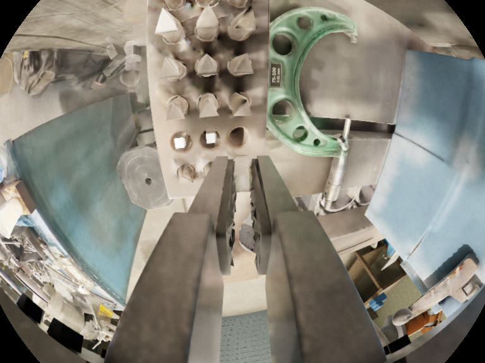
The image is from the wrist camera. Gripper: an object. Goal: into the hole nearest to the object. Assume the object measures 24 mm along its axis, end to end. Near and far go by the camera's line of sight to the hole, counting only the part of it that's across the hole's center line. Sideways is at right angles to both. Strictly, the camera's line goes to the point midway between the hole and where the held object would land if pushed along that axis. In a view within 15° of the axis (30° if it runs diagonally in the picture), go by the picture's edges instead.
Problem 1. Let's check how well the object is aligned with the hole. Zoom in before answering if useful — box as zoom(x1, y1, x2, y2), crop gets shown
zoom(200, 100, 310, 210)
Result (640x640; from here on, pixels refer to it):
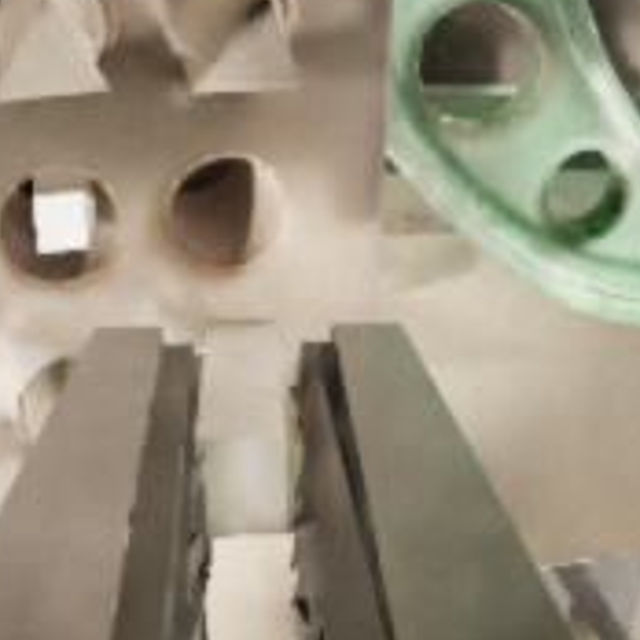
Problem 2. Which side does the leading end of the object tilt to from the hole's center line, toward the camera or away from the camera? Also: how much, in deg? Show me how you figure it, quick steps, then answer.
Leading end at x=248, y=357
20 mm back along its center line: x=249, y=462
If it were straight, that would be at x=310, y=497
The difference has a component of 53.7 px toward the camera
At about 13.89 px/mm, that's 53.7 / 13.89 = 3.9 mm
Its rear end leans asin(3.9 / 20) = 11° that way, so its leading end points away from the camera
=> away, 11°
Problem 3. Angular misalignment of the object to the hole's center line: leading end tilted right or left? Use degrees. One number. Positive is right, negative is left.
6
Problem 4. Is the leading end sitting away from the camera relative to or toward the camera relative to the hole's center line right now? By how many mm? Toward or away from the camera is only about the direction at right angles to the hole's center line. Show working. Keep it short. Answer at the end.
Leading end at x=248, y=357, hole at x=228, y=215
Gap along the axis ≈ 29.3 mm
Pushed straight in, it lands at x=192, y=233
Its miss has a component of 0.5 px away from the camera
Scale that way ≈ 9.32 px/mm
Offset = 0.5 / 9.32 = 0.1 mm
=> away, 0.1 mm
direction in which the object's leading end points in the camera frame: [0.00, -0.41, 0.91]
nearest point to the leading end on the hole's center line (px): x=295, y=332
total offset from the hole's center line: 4.0 mm
